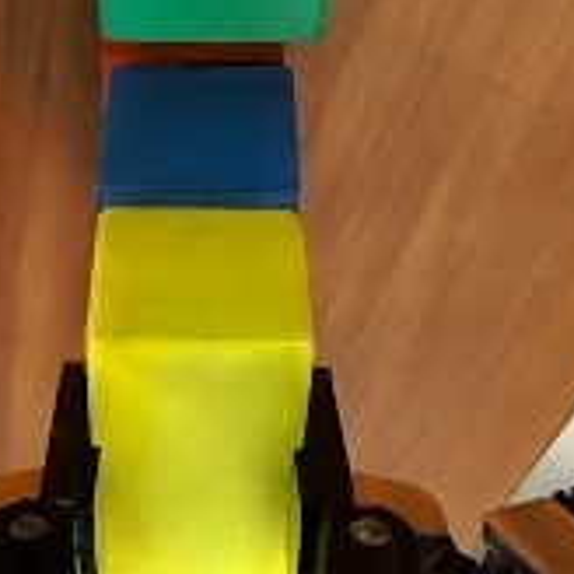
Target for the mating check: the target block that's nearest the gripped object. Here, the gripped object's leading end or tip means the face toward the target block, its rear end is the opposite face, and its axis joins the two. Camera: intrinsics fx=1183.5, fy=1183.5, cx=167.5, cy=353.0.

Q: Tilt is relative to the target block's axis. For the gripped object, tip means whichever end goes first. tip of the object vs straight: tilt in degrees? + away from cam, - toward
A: +5.8°
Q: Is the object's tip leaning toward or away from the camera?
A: It's leaning away from the camera.
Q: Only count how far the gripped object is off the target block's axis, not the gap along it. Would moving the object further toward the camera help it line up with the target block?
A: Yes
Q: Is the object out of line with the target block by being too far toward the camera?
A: No
